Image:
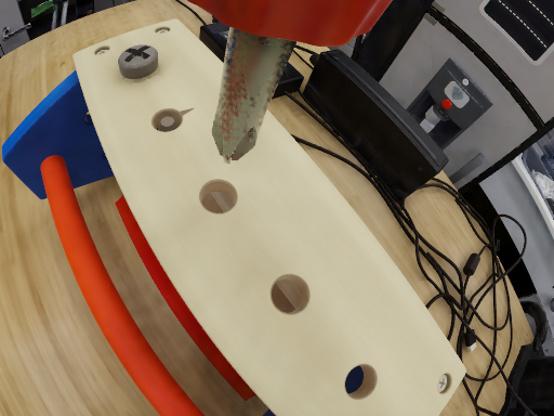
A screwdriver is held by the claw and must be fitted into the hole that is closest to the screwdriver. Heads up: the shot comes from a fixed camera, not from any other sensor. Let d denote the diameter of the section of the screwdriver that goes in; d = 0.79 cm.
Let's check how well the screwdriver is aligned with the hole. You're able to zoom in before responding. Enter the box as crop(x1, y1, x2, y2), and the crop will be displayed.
crop(140, 70, 340, 270)
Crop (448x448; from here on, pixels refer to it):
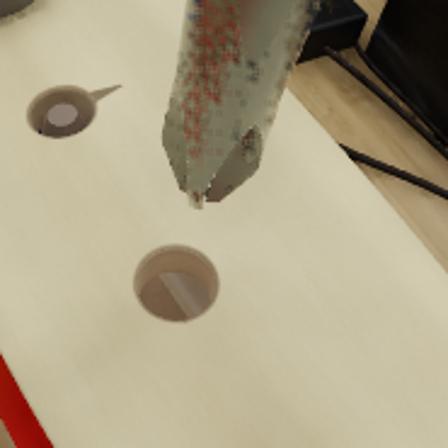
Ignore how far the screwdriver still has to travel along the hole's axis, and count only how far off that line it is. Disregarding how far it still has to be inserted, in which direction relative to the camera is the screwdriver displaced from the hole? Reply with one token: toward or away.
away
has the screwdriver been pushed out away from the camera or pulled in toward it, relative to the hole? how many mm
pushed out away from the camera, 3 mm
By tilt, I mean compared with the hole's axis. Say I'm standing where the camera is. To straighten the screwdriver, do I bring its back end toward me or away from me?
Away
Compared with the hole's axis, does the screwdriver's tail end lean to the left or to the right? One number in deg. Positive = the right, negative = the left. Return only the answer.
2
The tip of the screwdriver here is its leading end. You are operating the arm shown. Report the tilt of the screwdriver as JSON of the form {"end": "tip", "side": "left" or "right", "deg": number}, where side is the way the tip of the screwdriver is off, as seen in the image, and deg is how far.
{"end": "tip", "side": "left", "deg": 2}
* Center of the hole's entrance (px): [176, 281]
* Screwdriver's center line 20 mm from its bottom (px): [222, 105]
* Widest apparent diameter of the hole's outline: 80 px
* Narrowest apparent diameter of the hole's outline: 72 px
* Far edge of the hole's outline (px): [181, 247]
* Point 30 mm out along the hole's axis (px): [191, 158]
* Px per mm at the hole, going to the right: 6.6
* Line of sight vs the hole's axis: 27°
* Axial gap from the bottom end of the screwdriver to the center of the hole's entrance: 19 mm
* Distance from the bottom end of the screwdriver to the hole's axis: 4 mm
